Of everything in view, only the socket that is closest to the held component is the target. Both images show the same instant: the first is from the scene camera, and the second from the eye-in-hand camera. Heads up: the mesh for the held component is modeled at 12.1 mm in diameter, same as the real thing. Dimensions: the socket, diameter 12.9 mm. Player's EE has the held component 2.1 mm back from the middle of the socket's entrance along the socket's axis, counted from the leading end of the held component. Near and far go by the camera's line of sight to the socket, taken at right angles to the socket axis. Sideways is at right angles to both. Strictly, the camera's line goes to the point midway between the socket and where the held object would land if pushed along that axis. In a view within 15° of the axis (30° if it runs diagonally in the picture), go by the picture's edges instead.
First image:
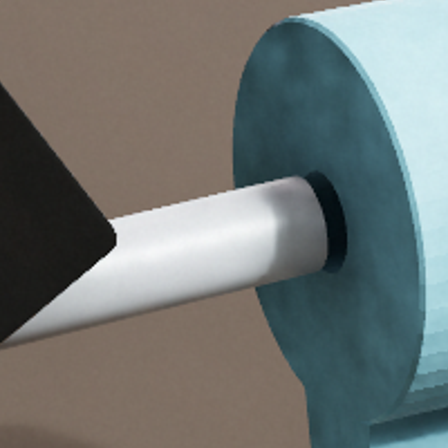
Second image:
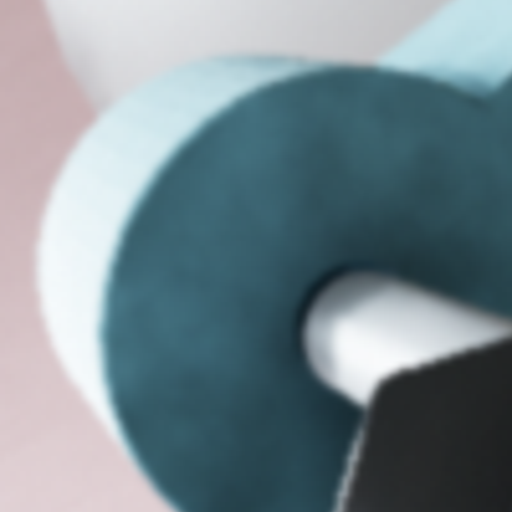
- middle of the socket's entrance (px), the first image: (323, 222)
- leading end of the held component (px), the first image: (308, 222)
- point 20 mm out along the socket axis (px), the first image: (177, 252)
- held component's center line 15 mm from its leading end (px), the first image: (196, 250)
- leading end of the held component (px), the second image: (361, 331)
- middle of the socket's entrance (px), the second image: (358, 326)
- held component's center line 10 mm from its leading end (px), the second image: (405, 352)
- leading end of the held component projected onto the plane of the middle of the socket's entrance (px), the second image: (353, 327)
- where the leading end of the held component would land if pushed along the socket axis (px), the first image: (323, 219)
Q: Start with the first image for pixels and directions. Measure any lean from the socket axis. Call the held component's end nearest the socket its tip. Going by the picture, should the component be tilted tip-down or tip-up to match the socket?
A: tip-down
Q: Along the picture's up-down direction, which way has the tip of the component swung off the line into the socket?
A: Upward
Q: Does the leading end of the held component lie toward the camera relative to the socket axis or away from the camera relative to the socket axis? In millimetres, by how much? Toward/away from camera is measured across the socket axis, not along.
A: toward, 0.4 mm
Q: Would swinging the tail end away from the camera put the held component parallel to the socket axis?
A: no
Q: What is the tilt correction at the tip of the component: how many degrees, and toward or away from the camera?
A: 4° away from the camera
